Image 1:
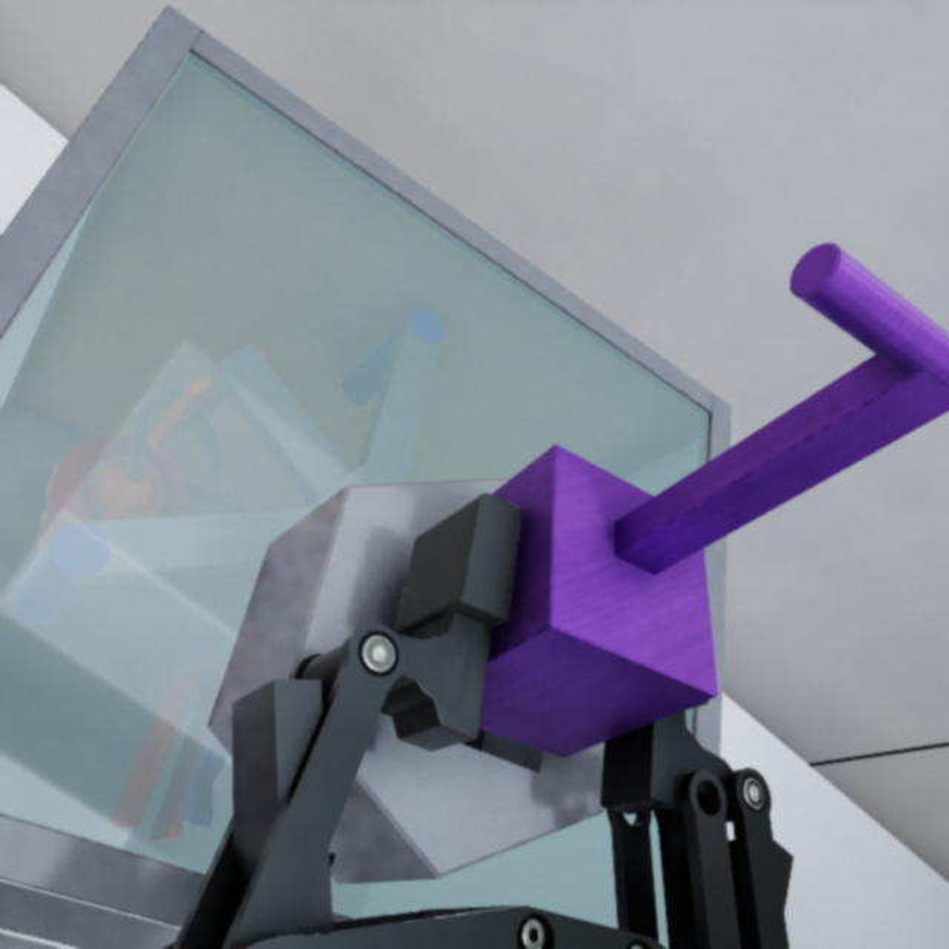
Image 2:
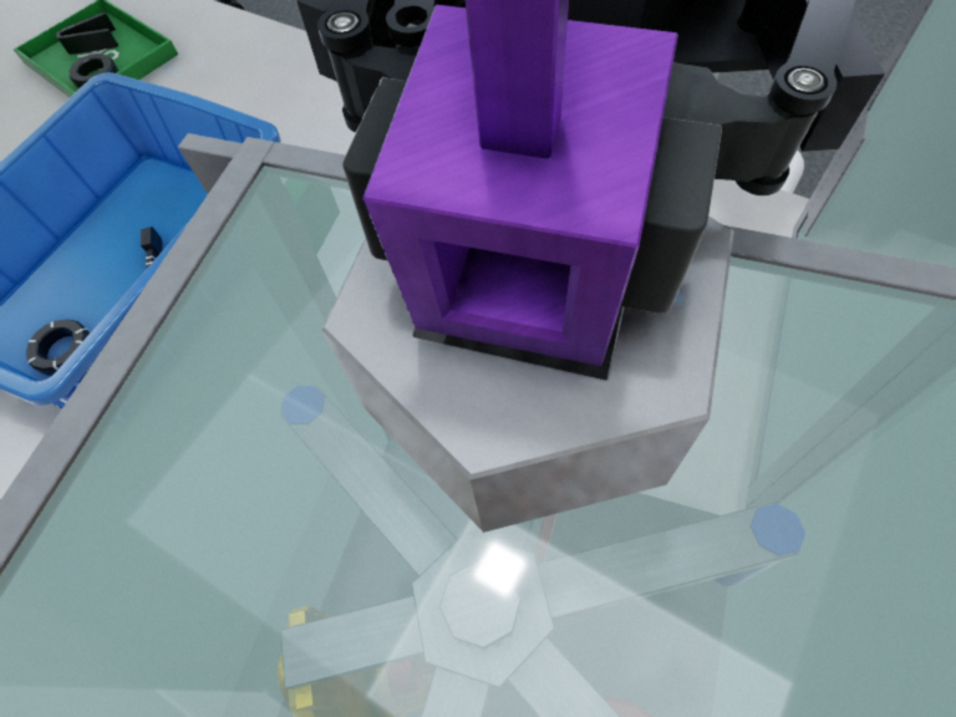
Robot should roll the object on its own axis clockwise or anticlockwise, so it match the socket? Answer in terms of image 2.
clockwise
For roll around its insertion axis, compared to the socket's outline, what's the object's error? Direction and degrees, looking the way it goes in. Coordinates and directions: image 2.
Counterclockwise 2°
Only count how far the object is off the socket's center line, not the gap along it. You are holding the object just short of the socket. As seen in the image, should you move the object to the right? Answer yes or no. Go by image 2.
Yes
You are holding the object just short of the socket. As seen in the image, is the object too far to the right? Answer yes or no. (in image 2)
No
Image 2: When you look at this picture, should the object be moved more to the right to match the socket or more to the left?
right
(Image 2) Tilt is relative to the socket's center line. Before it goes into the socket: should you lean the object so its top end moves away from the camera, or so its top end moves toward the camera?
away
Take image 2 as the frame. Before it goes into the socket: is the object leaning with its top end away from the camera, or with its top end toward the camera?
toward
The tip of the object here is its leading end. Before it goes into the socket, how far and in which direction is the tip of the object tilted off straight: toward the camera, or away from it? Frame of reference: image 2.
7° away from the camera
